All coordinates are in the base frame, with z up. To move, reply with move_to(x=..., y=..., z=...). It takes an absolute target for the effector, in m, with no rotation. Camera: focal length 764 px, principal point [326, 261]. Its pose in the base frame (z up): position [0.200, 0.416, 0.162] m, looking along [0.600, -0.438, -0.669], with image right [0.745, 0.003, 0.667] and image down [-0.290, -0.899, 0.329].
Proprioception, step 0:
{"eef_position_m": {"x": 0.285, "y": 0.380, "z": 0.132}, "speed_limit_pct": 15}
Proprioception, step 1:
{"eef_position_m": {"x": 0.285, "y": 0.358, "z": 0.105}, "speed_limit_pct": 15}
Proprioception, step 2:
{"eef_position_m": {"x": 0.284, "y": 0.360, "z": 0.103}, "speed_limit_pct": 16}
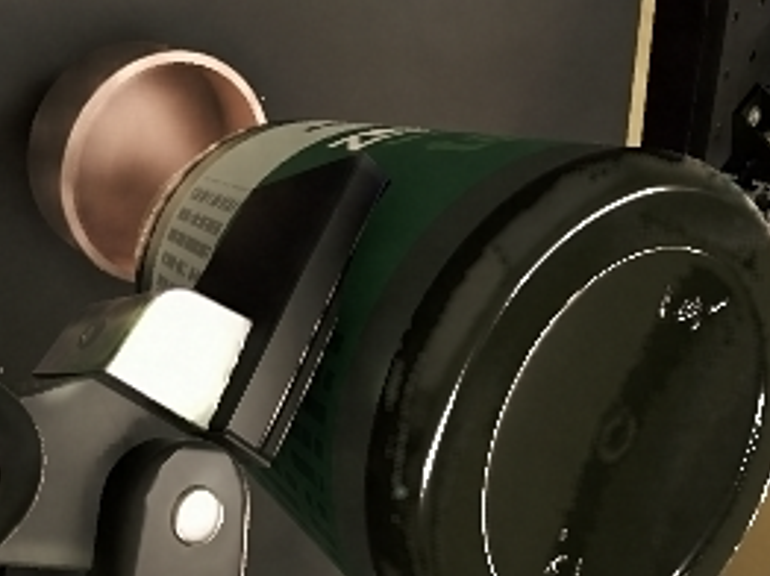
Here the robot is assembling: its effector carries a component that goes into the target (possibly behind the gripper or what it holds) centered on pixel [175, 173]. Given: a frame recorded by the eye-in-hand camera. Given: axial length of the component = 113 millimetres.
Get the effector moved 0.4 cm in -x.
move_to(x=0.280, y=0.360, z=0.103)
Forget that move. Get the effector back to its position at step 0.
move_to(x=0.285, y=0.380, z=0.132)
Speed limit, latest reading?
16%
